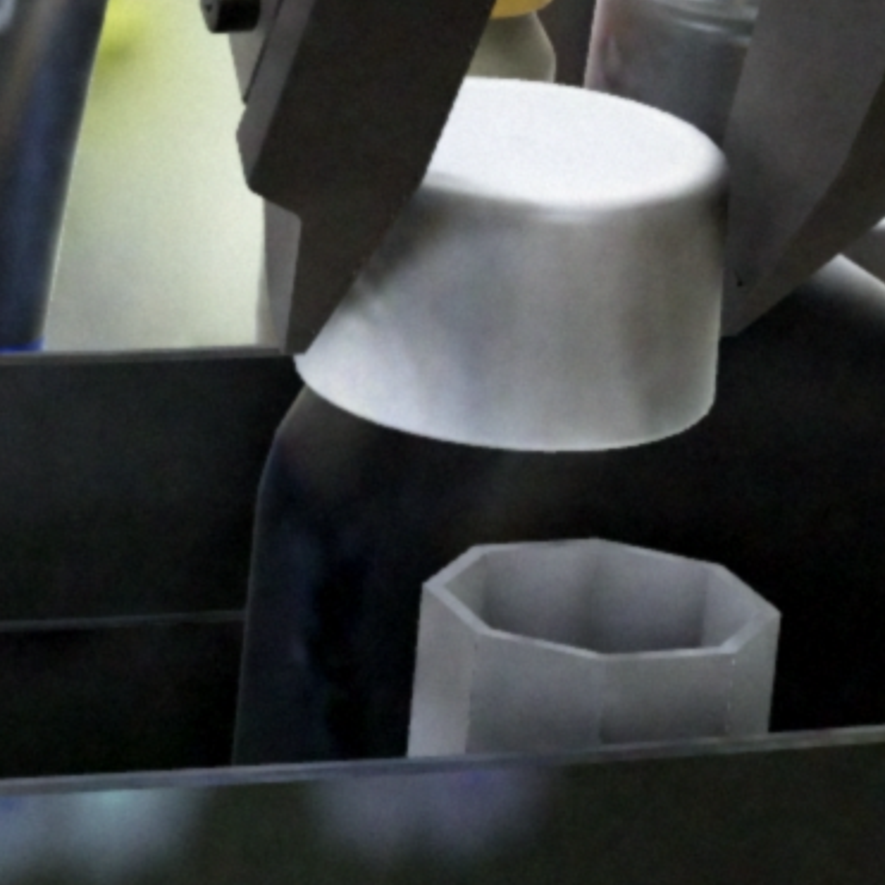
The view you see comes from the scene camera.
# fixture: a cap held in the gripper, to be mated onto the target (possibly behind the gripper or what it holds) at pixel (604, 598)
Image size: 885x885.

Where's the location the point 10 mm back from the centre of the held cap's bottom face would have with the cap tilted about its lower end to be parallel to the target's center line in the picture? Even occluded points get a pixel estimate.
(516, 252)
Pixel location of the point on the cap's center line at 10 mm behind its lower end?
(515, 253)
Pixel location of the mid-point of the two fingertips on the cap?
(485, 304)
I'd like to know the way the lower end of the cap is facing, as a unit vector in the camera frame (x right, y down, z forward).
[-0.08, 0.93, 0.35]
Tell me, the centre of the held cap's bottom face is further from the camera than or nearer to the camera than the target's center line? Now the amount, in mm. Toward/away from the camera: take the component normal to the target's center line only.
1 mm nearer
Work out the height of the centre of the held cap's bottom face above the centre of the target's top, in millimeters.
17
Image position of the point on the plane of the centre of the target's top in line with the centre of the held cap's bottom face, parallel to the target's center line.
(485, 589)
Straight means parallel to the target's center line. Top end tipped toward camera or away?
toward
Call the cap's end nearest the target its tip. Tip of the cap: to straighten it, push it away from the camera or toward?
Toward
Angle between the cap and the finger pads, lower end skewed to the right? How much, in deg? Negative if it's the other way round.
-0.9
